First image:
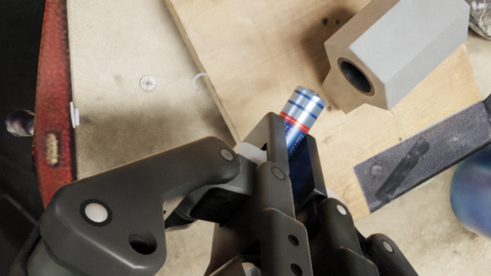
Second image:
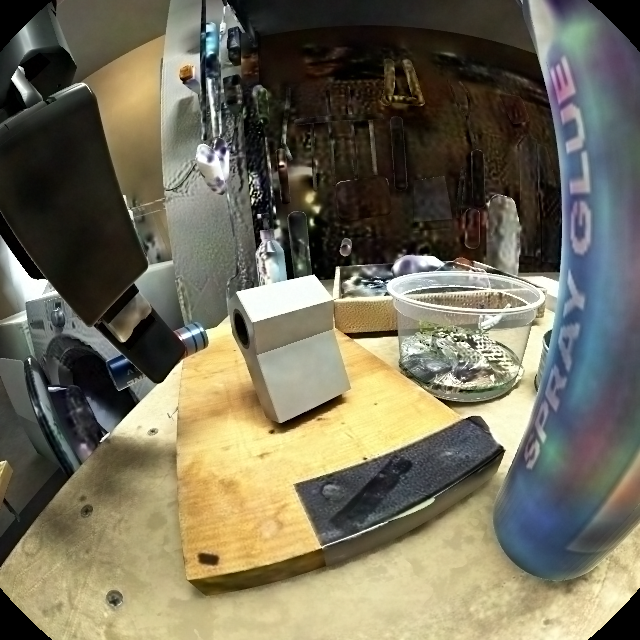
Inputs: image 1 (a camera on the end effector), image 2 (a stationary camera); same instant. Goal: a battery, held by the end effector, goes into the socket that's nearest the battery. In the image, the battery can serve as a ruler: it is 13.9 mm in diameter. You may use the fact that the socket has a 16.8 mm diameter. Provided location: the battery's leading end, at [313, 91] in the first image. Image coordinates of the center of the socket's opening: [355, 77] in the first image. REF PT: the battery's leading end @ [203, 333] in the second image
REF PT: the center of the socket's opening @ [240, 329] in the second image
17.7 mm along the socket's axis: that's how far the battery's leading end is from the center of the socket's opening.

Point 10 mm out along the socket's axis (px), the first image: [337, 93]
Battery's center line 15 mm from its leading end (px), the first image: [293, 123]
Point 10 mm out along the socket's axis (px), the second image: [222, 334]
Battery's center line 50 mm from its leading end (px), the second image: [112, 376]
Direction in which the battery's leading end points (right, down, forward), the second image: [0.59, -0.33, 0.73]
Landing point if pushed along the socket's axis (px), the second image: [235, 324]
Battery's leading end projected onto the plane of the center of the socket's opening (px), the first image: [345, 62]
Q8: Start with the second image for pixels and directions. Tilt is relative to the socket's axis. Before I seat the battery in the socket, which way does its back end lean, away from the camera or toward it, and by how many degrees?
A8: Toward the camera, by 15.7 degrees.
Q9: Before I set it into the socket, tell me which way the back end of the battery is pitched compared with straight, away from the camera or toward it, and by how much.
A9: Toward the camera by 15.7°
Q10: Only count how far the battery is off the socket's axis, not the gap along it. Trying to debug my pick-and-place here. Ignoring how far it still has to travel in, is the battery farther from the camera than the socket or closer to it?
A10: Farther
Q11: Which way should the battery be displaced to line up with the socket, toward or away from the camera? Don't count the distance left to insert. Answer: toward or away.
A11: toward
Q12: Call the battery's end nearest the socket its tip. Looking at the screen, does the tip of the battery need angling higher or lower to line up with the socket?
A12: Lower
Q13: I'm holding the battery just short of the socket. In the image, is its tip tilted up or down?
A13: Up
